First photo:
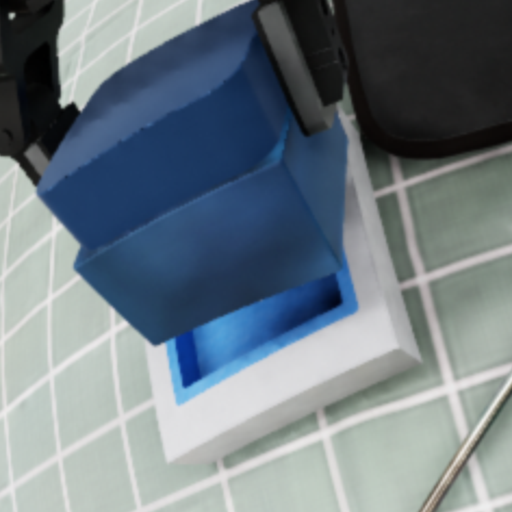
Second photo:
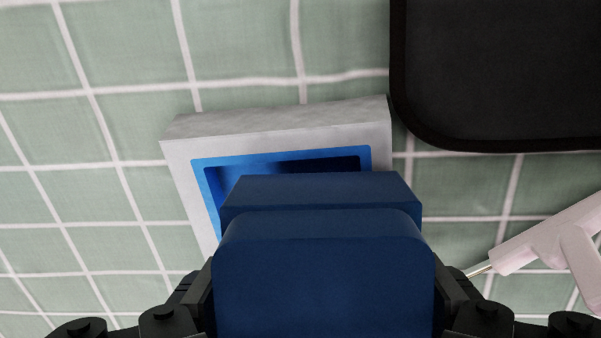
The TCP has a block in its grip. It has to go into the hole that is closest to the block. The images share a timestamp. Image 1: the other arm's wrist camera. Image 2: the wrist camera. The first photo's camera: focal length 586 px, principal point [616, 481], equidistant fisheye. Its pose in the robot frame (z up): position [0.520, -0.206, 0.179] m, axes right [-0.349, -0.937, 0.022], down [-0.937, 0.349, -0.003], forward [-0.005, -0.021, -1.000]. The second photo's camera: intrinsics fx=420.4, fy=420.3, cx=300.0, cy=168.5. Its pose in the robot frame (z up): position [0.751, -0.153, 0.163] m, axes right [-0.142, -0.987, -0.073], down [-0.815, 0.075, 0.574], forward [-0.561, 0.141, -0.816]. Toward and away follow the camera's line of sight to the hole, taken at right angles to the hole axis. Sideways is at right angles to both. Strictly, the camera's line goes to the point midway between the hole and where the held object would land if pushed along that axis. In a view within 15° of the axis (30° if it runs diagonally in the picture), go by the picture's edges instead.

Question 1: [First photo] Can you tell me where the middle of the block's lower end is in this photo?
[251, 232]
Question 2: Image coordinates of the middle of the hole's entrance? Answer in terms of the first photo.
[240, 261]
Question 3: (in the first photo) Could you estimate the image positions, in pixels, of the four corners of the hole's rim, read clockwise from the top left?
[162, 230], [308, 143], [343, 303], [183, 389]
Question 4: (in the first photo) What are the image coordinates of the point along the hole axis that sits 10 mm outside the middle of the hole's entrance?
[223, 251]
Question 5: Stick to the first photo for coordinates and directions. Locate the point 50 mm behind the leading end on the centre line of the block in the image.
[170, 106]
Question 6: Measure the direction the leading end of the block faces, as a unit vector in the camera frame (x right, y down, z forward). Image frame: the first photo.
[0.02, 0.35, 0.94]
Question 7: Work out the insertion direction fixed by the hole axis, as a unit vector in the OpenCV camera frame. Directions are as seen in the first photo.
[-0.02, 0.00, 1.00]
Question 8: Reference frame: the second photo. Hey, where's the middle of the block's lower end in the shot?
[320, 245]
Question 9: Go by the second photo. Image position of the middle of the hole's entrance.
[291, 221]
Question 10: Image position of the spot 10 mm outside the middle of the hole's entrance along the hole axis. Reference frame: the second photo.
[289, 236]
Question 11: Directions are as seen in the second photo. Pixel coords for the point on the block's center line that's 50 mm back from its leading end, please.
[322, 317]
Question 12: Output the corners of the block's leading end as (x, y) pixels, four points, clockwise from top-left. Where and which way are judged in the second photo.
[239, 174], [398, 170], [395, 312], [249, 314]
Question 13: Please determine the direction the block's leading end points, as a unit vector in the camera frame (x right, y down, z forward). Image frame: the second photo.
[0.03, -0.25, 0.97]
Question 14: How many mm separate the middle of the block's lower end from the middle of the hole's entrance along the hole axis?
14 mm
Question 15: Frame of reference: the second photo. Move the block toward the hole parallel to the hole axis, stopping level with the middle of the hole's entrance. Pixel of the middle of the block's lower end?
[321, 222]
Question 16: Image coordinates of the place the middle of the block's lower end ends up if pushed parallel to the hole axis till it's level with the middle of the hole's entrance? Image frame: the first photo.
[273, 248]
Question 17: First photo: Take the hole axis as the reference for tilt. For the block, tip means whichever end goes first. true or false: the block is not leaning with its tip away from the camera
true
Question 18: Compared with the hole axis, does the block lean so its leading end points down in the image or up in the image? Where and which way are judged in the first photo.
Down
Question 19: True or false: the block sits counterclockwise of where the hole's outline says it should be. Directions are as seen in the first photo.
False.
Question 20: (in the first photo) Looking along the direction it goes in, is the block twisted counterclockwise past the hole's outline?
No.
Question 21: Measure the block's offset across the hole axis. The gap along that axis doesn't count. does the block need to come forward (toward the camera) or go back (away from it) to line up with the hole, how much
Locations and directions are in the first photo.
back, 10 mm
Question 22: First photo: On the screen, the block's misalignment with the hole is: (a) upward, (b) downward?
(a) upward
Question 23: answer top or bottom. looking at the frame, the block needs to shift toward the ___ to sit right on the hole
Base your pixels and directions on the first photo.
bottom
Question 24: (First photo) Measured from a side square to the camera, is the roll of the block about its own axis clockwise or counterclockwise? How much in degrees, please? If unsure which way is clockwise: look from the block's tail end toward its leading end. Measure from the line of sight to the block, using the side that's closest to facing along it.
Clockwise, 27°
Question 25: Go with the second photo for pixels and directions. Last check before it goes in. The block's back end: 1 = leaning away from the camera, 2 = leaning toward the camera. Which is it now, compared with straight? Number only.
2
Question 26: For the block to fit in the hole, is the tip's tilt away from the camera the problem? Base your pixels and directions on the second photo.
Yes
